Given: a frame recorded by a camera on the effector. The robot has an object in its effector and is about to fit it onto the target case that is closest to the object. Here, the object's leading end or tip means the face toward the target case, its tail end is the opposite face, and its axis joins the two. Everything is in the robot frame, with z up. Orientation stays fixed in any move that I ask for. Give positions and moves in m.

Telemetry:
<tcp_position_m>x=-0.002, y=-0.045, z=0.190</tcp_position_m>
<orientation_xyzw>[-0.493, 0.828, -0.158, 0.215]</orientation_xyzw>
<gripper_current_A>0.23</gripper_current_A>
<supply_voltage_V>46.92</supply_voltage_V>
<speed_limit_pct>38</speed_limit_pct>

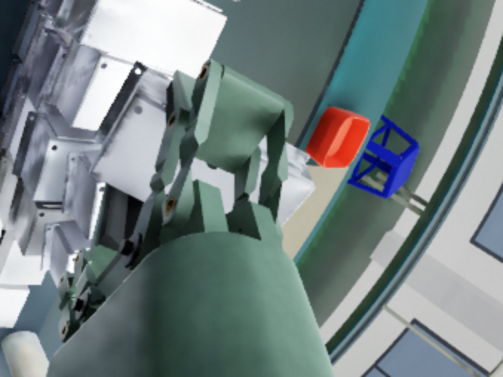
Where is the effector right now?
x=-0.002, y=-0.045, z=0.190
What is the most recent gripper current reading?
0.23 A
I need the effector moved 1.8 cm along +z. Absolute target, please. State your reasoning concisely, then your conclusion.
Now at x=-0.002, y=-0.045, z=0.190
Move by x=0.000, y=0.000, z=0.018
x: -0.002 + 0.000 = -0.002
y: -0.045 + 0.000 = -0.045
z: 0.190 + 0.018 = 0.208
Answer: x=-0.002, y=-0.045, z=0.208
